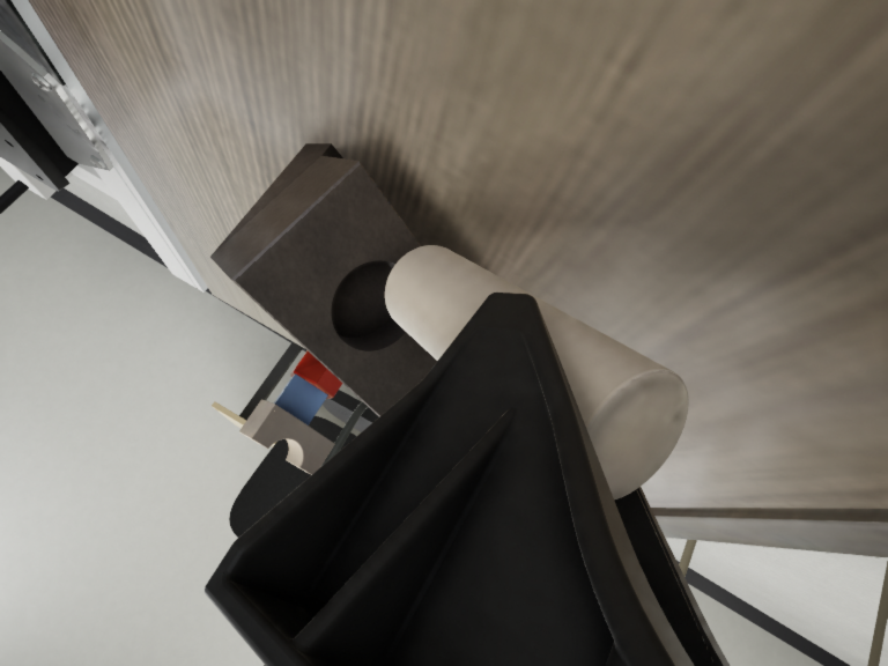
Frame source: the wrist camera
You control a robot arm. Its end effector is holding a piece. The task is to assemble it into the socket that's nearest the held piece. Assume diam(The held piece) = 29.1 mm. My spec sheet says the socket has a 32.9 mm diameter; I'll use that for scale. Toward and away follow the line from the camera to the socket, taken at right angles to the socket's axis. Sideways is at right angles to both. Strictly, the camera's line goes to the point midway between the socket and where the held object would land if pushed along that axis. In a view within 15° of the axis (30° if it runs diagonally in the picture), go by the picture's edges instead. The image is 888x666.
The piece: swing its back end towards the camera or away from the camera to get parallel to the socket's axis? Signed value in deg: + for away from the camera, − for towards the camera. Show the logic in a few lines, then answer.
Leading end at (426, 289)
50 mm back along its center line: (516, 353)
If it were straight, that would be at (528, 338)
The difference has a component of 3.1 px towards the camera
At about 2.82 px/mm, that's 3.1 / 2.82 = 1.1 mm
Its back end leans asin(1.1 / 50) = 1° that way, so its leading end points away from the camera
Answer: 1

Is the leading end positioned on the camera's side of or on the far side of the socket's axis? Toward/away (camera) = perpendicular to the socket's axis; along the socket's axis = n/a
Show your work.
Leading end at (426, 289), socket at (376, 307)
Gap along the axis ≈ 19.7 mm
Pushed straight in, it lands at (398, 275)
Its miss has a component of 4.0 px away from the camera
Scale that way ≈ 2.47 px/mm
Offset = 4.0 / 2.47 = 1.6 mm
Answer: Far side

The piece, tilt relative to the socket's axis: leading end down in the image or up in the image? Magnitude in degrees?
5° up
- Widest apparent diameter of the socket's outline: 94 px
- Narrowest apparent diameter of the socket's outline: 81 px
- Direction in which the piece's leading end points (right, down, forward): [-0.47, -0.38, 0.79]
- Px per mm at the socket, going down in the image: 2.9
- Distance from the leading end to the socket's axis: 13.6 mm
